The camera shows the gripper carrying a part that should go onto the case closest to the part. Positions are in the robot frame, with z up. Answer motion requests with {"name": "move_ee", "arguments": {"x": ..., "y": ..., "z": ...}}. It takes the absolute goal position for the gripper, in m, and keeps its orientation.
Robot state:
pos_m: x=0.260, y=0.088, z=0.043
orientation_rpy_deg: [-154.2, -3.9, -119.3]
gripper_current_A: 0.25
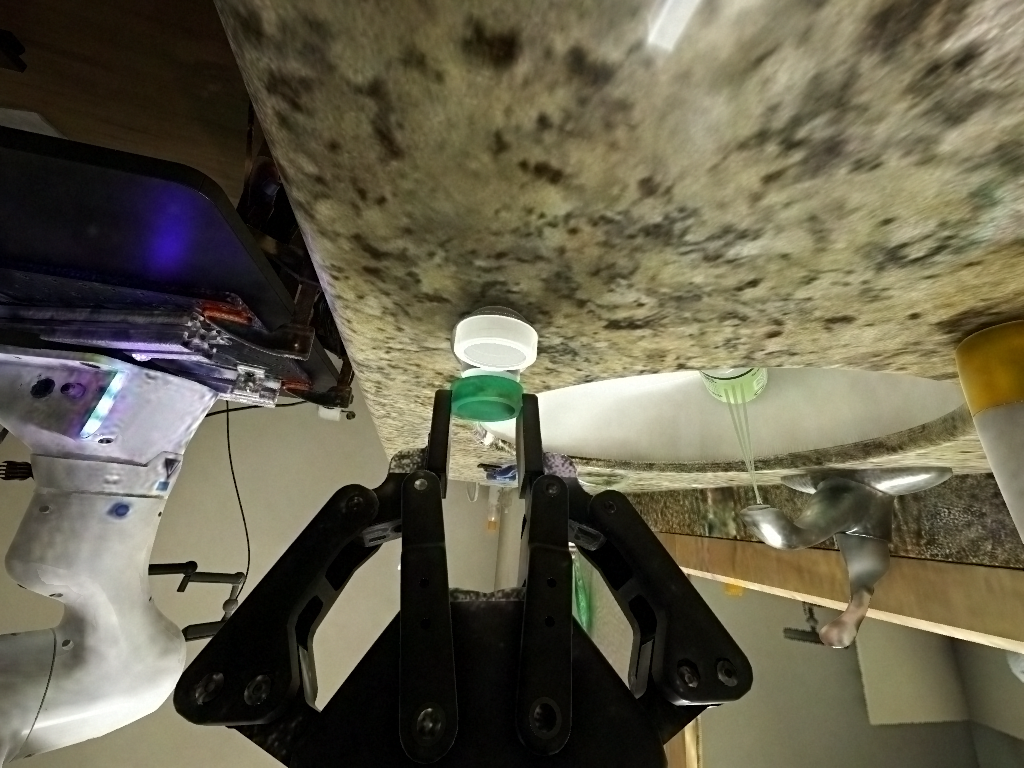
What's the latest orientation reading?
[-154.2, -3.9, -119.3]

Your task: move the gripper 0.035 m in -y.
{"name": "move_ee", "arguments": {"x": 0.260, "y": 0.053, "z": 0.043}}
